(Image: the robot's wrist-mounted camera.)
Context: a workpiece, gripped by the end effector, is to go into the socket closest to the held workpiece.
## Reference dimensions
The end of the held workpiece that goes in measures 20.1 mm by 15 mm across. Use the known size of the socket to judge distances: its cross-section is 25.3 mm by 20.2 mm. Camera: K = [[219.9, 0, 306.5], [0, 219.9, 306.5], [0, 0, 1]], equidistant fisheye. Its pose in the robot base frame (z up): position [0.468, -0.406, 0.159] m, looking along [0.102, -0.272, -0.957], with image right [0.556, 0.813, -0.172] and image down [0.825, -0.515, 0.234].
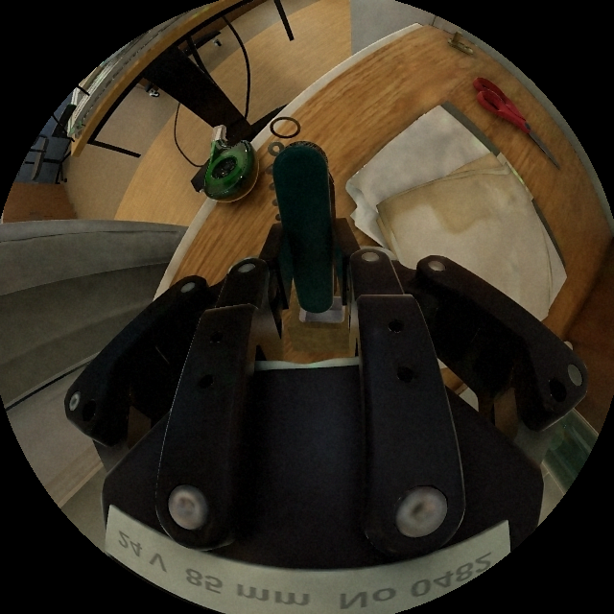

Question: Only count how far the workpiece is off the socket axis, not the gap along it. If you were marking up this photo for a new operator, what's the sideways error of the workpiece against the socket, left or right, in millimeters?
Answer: Left, 3.0 mm

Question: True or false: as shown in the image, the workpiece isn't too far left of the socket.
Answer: False

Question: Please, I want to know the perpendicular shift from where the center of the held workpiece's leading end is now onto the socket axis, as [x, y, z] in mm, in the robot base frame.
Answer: [1.2, 2.6, -0.7]

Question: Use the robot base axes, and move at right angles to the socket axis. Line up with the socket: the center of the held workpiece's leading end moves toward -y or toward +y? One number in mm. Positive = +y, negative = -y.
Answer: 2.6

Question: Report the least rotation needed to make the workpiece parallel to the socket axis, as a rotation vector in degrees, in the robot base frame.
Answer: [-2, -4, 0]

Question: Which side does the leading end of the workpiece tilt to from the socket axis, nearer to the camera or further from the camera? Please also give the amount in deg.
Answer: Further, 4 deg

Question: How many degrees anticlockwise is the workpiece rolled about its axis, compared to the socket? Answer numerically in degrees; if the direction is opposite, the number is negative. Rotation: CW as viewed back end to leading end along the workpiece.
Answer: 2

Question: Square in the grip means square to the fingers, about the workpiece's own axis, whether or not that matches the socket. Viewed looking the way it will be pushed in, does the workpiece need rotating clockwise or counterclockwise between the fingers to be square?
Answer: counterclockwise

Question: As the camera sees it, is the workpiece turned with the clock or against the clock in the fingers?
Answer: with

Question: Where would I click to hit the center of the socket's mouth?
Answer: [322, 308]

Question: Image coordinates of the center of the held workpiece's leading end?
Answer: [317, 305]

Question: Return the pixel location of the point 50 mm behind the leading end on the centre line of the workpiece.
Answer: [308, 234]

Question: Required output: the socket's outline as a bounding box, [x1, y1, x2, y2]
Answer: [300, 297, 343, 322]

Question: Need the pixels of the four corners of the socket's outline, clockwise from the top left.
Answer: [304, 297], [343, 297], [342, 322], [300, 320]

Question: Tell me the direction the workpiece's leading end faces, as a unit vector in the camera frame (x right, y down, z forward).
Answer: [0.11, 0.62, 0.77]

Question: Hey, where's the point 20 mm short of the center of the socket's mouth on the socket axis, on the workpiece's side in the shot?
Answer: [320, 284]

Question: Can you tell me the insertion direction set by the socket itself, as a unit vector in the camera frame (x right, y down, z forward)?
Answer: [0.11, 0.68, 0.72]

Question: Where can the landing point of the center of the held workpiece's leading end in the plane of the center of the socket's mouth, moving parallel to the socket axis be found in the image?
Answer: [317, 309]

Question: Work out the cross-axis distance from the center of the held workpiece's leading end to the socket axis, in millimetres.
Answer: 3.0 mm
